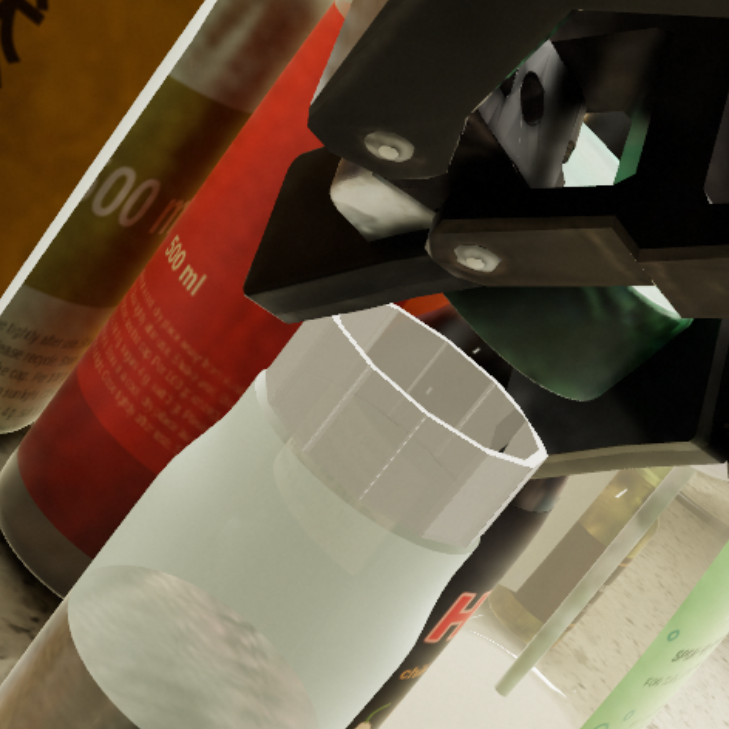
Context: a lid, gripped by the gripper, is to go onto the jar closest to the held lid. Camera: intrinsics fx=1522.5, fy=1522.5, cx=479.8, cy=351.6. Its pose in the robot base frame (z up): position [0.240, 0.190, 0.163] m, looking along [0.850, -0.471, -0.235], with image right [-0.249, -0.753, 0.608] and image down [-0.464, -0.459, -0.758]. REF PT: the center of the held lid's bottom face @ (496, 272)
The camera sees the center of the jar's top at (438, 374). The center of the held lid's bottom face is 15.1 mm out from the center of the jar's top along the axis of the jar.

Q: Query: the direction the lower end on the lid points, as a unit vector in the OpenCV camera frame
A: [-0.71, 0.59, 0.38]

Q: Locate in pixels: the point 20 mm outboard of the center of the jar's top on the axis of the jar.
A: (532, 256)

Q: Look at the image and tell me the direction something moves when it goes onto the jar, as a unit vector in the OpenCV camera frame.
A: [-0.61, 0.76, 0.23]

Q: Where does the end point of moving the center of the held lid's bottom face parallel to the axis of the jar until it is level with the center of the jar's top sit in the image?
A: (427, 359)

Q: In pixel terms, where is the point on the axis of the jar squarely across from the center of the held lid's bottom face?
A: (509, 286)

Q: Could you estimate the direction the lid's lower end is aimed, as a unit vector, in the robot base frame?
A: [0.23, 0.09, -0.97]

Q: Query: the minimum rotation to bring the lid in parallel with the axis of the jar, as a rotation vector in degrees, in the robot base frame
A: [-5, 13, 0]

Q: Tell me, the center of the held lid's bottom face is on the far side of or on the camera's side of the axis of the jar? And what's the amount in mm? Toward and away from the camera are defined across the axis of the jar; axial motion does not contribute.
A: Far side, 2.1 mm

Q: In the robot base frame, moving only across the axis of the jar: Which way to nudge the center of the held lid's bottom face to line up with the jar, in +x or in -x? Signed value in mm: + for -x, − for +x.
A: 3.0

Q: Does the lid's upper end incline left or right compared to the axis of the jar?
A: Right

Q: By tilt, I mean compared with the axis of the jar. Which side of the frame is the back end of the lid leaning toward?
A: Right

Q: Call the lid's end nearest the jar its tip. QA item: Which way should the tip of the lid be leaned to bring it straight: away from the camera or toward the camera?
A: The tip should be leaned 9.4° toward the camera.
